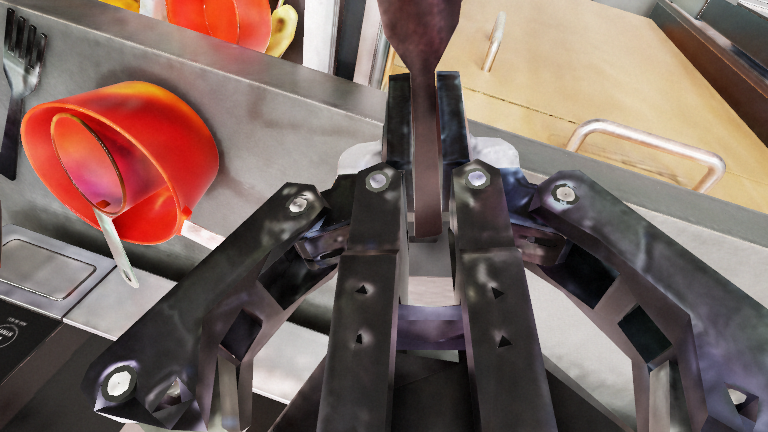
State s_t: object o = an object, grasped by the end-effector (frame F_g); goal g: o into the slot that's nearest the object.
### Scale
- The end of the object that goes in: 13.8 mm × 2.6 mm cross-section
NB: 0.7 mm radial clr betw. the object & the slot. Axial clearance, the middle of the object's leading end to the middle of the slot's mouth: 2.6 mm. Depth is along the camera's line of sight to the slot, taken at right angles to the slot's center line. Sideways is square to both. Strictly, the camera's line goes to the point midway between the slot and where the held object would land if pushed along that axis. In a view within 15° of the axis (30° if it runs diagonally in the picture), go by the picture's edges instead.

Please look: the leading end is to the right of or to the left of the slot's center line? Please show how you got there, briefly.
Leading end at [428, 235], slot at [422, 239]
Gap along the axis ≈ 2.6 mm
Pushed straight in, it lands at [429, 237]
Its miss has a component of 6.6 px to the right
Scale that way ≈ 2.02 px/mm
Offset = 6.6 / 2.02 = 3.3 mm
=> right
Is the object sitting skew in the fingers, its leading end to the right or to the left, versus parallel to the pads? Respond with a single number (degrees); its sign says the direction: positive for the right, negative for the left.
0
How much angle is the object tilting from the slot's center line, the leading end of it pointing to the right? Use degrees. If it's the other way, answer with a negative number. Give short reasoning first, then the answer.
Leading end at [428, 235]
50 mm back along its center line: [425, 172]
If it were straight, that would be at [400, 177]
The difference has a component of 24.9 px to the right
At about 2.57 px/mm, that's 24.9 / 2.57 = 9.7 mm
Its tail end leans asin(9.7 / 50) = 11° that way, so its leading end points to the left
=> -11
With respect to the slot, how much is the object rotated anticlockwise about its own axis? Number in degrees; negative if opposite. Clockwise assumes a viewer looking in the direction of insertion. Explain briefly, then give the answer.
Across its leading end, its midline runs from [415, 237] to [441, 233]
Matched to the slot, that would run from [415, 234] to [441, 236]
So it's rolled about 16° anticlockwise
=> +16
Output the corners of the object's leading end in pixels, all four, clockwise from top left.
[415, 235], [440, 231], [441, 235], [415, 239]
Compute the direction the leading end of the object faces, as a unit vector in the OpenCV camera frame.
[0.11, 0.53, 0.84]
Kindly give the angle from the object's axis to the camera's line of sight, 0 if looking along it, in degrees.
29°
